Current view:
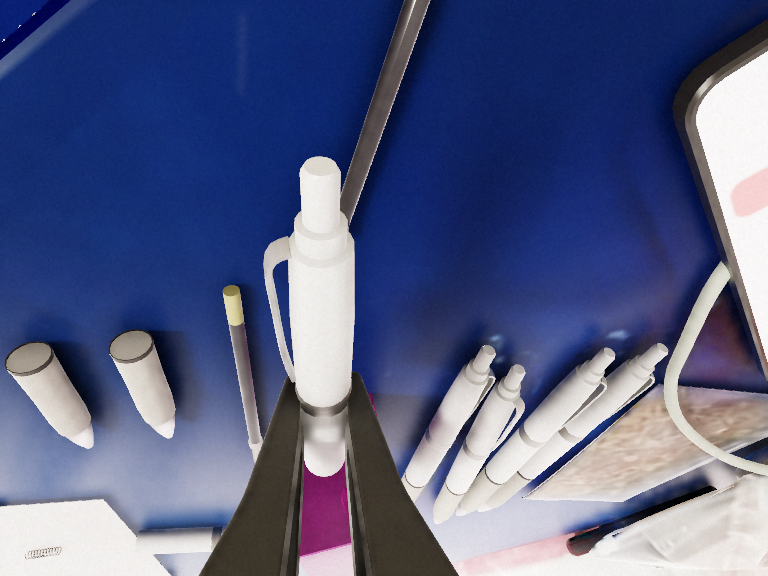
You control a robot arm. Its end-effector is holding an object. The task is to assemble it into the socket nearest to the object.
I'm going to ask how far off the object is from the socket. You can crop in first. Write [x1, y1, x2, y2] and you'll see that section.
[200, 330, 430, 560]
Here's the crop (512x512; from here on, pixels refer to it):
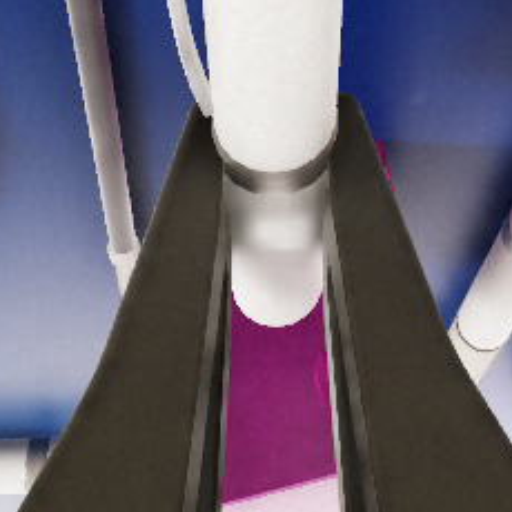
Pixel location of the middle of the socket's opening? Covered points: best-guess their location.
(360, 370)
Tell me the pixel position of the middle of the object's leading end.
(278, 280)
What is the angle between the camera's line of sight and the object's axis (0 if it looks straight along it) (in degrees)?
21
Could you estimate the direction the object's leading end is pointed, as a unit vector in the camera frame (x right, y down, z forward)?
[-0.08, 0.65, 0.76]
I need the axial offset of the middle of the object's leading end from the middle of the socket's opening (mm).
26.9
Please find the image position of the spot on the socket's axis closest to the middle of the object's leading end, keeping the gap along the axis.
(345, 287)
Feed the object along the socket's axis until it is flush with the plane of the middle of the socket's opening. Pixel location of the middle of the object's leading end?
(301, 363)
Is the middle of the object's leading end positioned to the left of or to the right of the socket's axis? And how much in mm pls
7.9 mm left
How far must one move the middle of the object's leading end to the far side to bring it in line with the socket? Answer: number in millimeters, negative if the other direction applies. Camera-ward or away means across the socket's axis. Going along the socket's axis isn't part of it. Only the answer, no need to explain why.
-3.4
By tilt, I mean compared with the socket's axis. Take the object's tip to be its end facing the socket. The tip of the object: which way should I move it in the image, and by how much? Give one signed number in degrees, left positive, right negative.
-5°
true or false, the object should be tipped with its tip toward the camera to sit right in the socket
true
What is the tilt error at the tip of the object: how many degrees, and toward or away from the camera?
6° away from the camera
